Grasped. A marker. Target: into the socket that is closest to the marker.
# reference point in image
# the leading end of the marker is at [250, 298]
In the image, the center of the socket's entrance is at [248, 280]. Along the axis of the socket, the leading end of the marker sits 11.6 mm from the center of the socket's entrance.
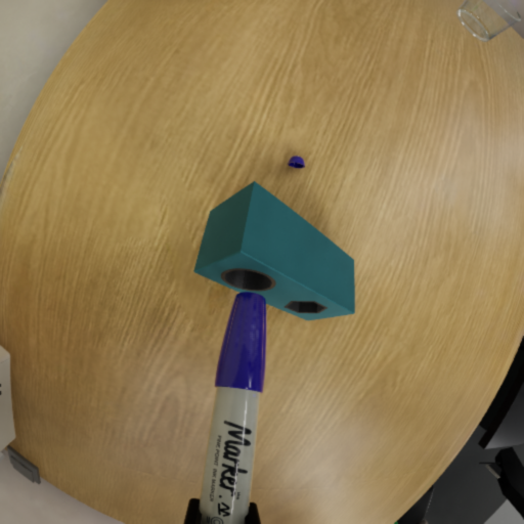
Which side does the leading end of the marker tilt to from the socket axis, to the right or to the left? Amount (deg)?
Left, 0.9 deg
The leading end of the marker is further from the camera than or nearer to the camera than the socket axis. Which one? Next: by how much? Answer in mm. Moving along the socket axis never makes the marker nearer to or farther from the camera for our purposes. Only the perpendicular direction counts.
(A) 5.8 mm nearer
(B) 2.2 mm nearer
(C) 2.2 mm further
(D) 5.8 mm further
A
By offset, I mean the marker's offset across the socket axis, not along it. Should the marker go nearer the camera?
No
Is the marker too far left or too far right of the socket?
right
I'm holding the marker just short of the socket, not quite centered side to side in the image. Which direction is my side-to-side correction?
Leftward.
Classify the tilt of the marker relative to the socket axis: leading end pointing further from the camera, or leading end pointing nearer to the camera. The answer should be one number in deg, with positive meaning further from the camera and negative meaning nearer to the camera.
6.6
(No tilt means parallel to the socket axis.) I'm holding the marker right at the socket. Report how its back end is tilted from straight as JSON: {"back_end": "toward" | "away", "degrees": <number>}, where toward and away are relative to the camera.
{"back_end": "toward", "degrees": 6.6}
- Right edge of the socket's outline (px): [271, 284]
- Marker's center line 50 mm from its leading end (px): [237, 402]
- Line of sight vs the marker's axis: 65.1 deg
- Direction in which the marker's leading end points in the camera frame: [0.10, -0.83, 0.55]
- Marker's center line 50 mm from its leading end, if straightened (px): [235, 402]
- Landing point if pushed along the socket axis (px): [253, 277]
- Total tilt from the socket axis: 6.7 deg
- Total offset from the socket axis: 6.3 mm
